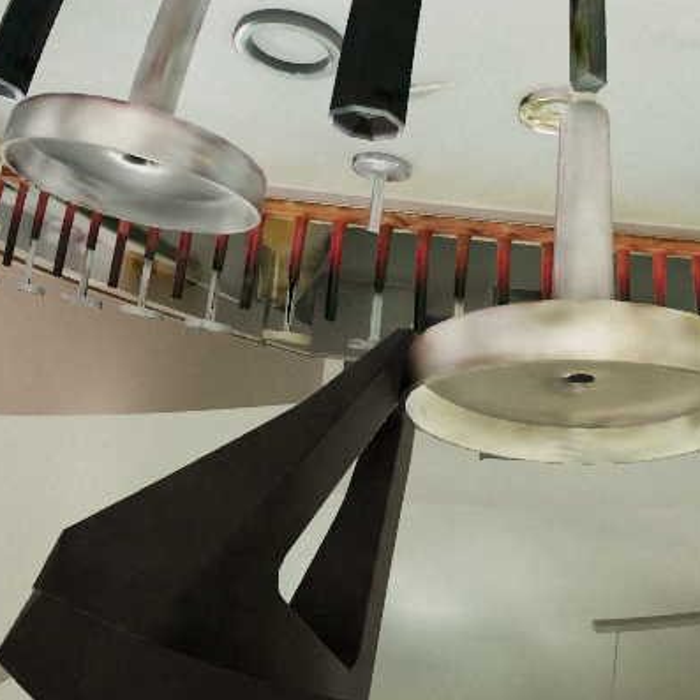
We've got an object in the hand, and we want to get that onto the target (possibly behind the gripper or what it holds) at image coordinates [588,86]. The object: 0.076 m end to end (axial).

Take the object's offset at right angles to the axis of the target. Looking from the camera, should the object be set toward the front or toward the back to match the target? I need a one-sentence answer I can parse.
It should be set toward the front.

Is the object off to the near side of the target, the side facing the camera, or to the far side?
far

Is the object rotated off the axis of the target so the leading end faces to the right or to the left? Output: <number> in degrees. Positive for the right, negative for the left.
-1

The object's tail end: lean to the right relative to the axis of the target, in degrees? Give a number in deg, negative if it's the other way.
1

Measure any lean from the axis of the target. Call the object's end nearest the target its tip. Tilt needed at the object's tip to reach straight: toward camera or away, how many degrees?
Toward, 19°

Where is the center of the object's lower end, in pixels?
[584, 118]

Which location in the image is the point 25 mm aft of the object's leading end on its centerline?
[583, 198]

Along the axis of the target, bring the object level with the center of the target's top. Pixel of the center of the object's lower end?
[584, 103]
